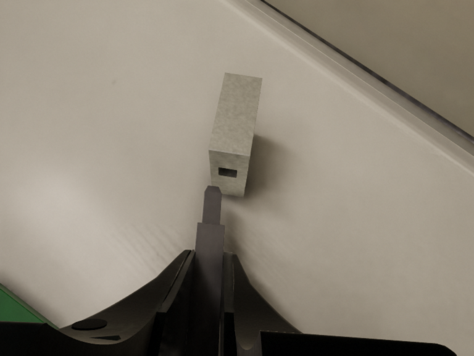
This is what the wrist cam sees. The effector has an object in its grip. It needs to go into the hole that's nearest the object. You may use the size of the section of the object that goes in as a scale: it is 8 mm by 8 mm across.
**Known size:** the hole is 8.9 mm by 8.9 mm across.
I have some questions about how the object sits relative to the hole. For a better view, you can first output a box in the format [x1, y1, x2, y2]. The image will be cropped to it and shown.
[150, 160, 260, 270]
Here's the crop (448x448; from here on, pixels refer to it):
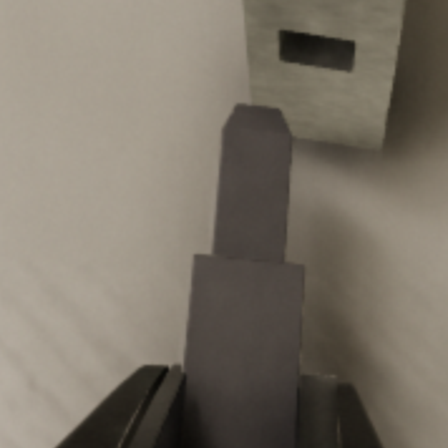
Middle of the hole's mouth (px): x=316, y=51
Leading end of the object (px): x=255, y=114
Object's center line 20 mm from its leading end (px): x=243, y=276
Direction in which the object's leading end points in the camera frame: [0.03, -0.88, 0.48]
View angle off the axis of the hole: 66°
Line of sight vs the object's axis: 63°
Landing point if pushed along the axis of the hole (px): x=266, y=60
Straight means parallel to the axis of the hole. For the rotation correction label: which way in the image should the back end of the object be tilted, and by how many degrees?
Left, 7°
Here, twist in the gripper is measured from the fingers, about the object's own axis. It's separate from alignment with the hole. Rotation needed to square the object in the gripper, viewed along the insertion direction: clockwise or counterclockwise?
Counterclockwise
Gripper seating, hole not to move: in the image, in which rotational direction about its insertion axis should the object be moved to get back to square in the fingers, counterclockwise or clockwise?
Counterclockwise
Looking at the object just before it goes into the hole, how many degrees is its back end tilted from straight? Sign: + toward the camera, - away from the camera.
+6°
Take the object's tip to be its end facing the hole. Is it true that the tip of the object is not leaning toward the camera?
Yes
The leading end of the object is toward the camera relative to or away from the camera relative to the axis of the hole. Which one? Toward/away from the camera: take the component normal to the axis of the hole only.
Away
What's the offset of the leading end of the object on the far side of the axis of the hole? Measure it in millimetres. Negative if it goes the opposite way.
+5.4
